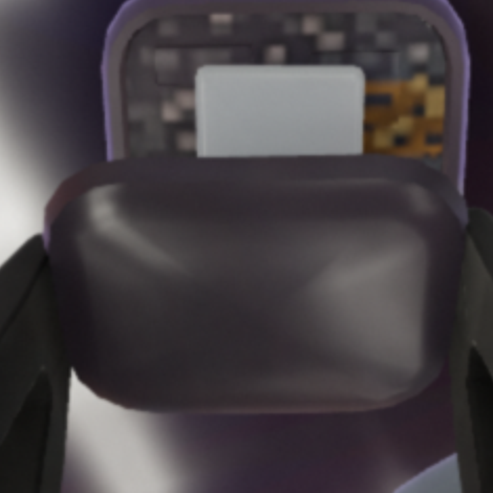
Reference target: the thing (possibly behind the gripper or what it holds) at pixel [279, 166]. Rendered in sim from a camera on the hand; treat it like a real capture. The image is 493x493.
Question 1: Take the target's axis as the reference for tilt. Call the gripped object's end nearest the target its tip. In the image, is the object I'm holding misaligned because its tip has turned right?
No
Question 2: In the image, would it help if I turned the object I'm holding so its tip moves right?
Yes
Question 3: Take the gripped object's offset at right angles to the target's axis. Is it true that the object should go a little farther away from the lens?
No
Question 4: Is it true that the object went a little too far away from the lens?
Yes
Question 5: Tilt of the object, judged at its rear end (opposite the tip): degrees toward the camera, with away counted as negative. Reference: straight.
-13°
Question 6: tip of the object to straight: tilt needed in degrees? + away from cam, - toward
+13°
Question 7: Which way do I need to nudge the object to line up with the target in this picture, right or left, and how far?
Right, 2.1 mm
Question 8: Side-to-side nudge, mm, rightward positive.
2.1 mm
